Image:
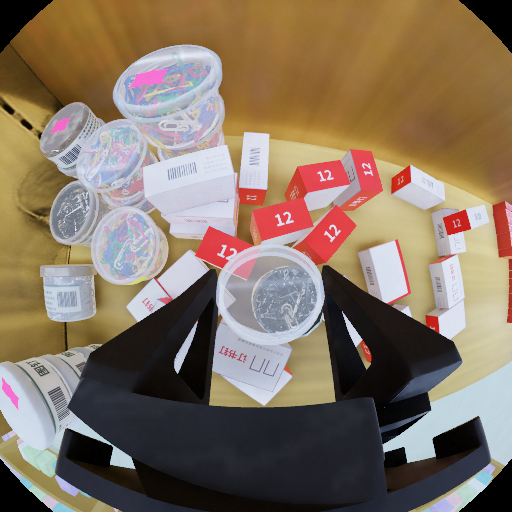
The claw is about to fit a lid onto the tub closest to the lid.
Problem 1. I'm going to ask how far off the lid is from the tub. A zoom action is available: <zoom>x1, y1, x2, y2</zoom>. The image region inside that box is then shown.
<zoom>180, 180, 370, 370</zoom>
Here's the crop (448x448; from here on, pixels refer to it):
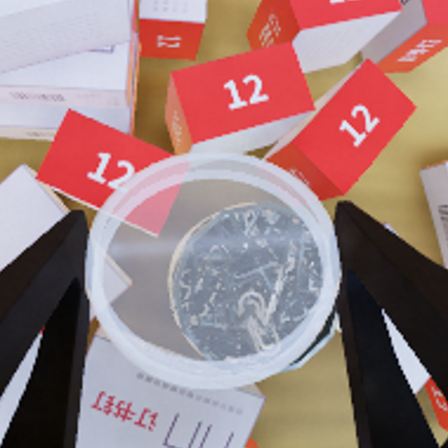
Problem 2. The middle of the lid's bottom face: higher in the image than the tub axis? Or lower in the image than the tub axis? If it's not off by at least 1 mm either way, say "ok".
Higher
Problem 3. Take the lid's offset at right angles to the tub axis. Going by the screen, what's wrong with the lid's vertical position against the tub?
It's high
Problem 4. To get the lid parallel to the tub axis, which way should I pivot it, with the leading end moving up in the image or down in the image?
Up
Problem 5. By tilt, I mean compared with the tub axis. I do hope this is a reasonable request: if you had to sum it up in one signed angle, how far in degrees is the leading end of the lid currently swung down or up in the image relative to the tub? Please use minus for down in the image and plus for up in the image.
-29°
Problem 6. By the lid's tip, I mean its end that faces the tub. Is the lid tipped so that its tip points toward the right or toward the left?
Its tip points toward the right.
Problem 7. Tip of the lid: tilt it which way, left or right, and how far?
6° to the left
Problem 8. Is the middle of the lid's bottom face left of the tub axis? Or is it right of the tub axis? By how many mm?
Left, 17.0 mm
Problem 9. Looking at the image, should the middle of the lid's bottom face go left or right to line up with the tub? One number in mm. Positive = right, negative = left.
17.0
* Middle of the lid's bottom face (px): (212, 268)
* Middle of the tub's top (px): (263, 290)
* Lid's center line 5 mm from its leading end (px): (212, 258)
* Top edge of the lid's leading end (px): (212, 169)
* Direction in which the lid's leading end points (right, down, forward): [0.06, 0.59, 0.81]
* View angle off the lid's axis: 26°
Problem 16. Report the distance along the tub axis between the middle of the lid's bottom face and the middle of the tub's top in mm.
Unclear when looking along the axis: about 15 to 30 mm. A side view would help.
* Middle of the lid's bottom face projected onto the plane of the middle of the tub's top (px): (201, 264)
